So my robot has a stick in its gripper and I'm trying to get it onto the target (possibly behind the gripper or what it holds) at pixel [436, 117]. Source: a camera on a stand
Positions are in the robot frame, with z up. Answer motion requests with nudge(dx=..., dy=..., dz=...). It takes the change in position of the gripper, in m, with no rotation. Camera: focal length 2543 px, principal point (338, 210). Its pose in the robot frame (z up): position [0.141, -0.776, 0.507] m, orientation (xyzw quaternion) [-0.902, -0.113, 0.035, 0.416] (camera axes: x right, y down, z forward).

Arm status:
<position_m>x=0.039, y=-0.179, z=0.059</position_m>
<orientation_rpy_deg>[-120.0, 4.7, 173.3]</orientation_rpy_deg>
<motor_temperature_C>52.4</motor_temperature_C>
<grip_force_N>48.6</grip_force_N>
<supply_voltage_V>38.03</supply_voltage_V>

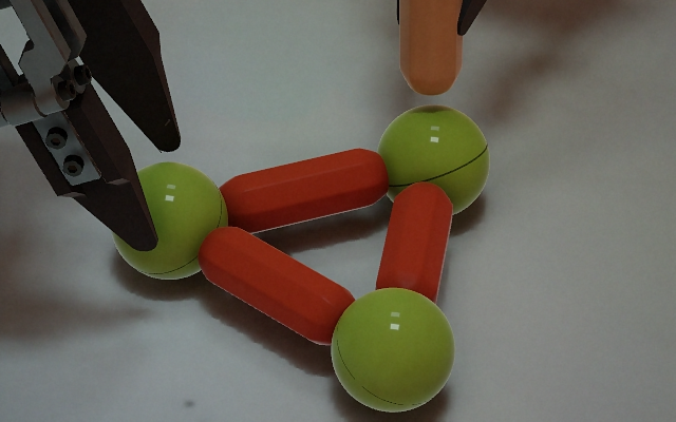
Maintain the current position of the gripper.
nudge(dx=0.000, dy=0.000, dz=0.000)
